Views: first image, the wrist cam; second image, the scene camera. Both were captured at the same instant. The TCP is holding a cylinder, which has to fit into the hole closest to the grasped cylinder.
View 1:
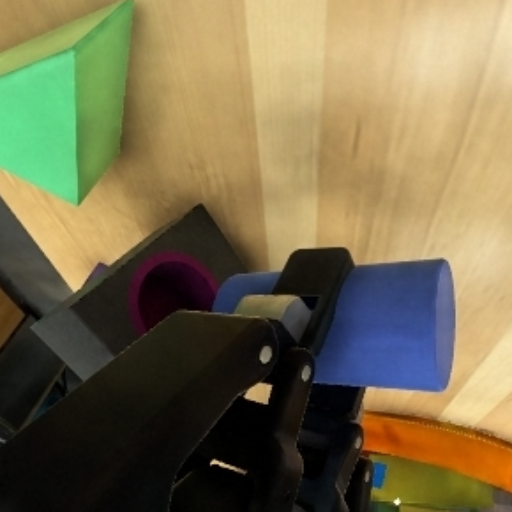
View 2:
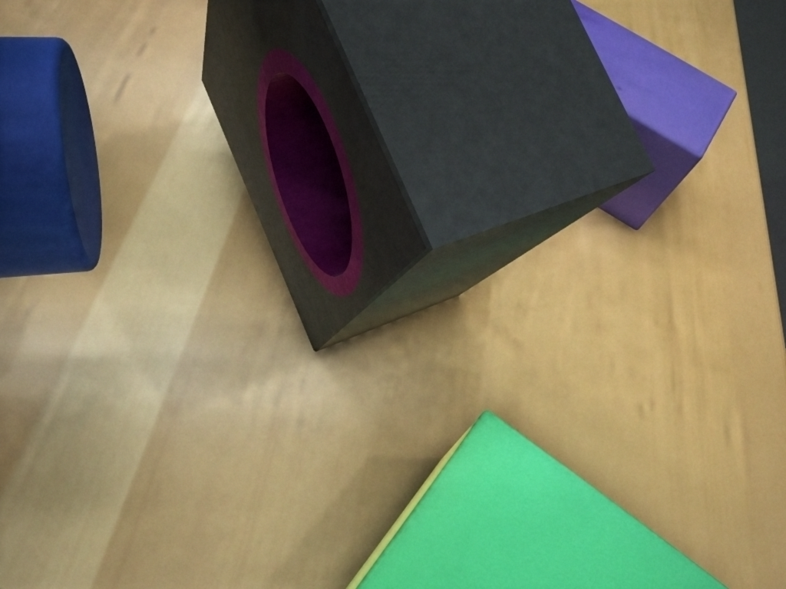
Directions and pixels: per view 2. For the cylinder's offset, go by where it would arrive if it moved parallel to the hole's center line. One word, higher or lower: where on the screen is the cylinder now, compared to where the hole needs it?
higher
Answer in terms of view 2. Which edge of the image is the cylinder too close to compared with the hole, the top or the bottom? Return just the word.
top
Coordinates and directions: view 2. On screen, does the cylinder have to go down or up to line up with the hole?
Down
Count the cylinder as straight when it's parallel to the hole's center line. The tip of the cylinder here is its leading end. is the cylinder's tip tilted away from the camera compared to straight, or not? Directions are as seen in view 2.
no
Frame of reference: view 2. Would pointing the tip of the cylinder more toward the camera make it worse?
Yes
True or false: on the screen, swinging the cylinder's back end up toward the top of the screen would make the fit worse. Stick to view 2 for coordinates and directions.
True
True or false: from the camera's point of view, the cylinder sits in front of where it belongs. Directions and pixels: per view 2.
True
